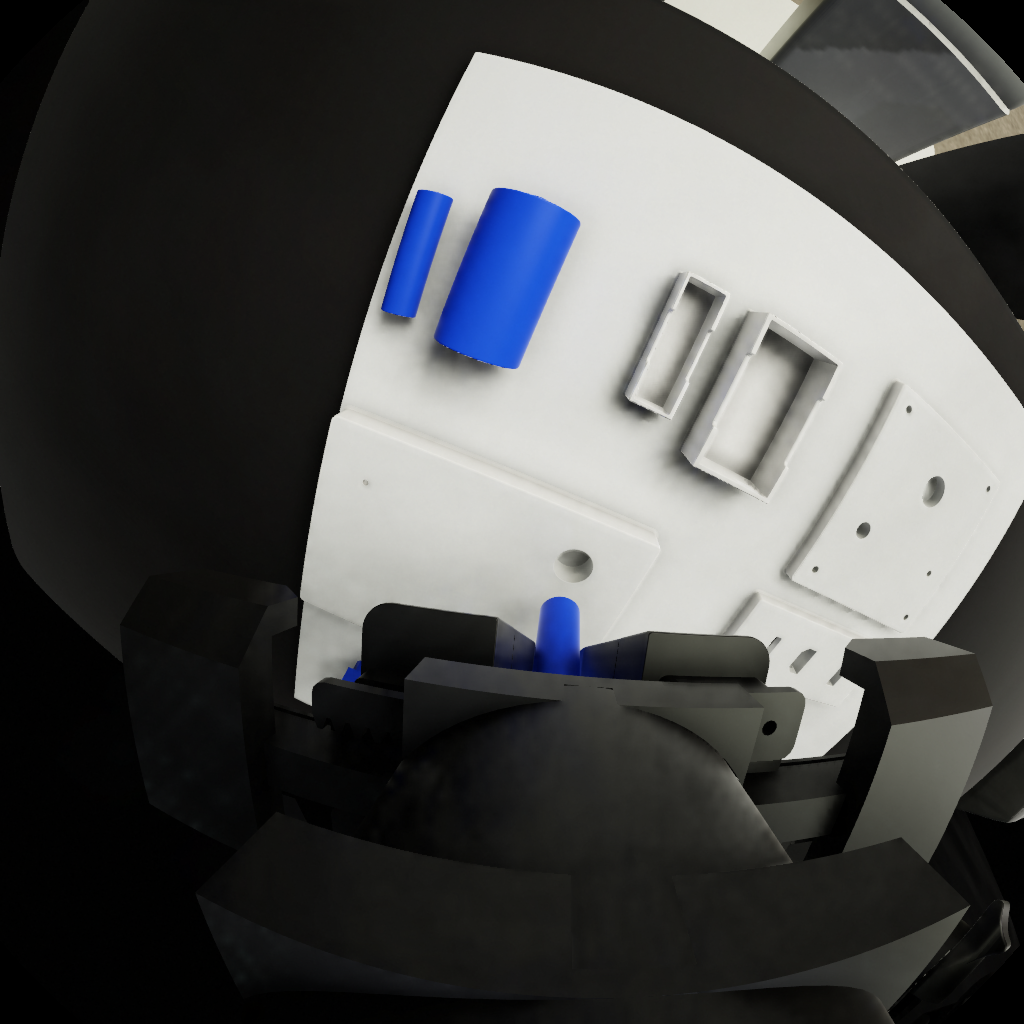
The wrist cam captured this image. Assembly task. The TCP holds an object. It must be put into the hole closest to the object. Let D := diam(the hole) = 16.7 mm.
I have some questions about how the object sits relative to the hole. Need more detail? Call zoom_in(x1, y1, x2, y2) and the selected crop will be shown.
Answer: zoom_in(440, 510, 630, 700)
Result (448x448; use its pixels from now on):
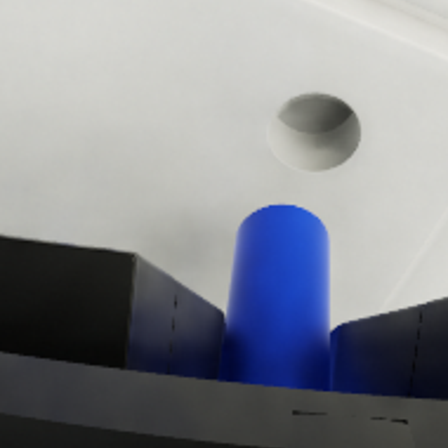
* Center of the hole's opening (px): [314, 133]
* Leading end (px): [282, 241]
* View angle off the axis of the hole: 32°
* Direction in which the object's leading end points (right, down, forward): [0.12, -0.38, 0.92]
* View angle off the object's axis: 35°
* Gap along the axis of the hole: 21.8 mm
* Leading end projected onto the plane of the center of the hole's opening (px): [284, 171]
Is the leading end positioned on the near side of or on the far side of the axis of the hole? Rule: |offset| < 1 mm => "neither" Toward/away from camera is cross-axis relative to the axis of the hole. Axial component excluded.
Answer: Far side
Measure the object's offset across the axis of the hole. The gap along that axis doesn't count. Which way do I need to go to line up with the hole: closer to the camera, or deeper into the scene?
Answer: Closer to the camera.
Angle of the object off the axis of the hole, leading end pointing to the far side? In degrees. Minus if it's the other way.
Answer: 2
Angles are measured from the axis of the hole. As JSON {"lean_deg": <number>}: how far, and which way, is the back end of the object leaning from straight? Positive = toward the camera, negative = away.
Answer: {"lean_deg": 2}
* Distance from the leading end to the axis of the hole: 9.8 mm
